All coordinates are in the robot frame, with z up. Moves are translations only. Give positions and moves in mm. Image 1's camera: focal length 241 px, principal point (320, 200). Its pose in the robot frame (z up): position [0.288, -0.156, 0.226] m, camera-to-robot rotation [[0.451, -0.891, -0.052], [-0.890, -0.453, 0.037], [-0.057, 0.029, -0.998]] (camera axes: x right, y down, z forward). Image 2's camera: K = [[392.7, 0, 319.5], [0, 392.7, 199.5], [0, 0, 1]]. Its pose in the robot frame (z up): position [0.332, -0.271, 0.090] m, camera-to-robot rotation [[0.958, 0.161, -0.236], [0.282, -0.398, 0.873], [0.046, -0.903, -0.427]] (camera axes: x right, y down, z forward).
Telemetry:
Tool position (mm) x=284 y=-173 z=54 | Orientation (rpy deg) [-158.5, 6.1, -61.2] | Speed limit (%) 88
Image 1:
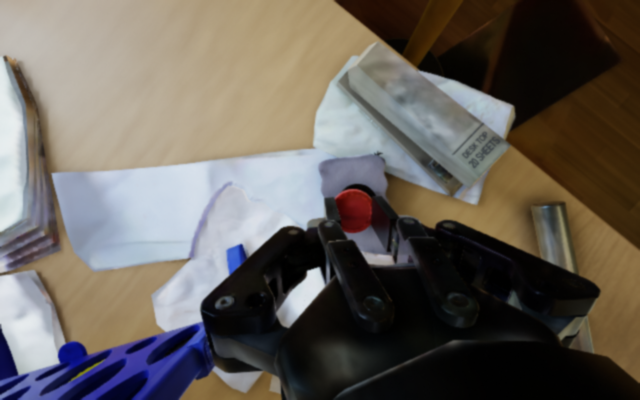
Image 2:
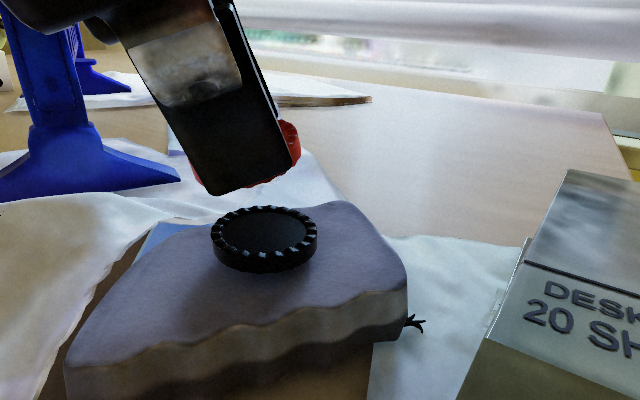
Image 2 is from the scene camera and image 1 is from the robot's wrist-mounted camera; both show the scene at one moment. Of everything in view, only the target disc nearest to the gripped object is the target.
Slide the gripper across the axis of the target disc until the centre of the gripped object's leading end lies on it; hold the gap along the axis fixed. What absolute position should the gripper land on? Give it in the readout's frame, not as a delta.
x=290 y=-176 z=54
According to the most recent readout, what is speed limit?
88%
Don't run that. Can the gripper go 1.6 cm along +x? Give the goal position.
x=300 y=-173 z=54
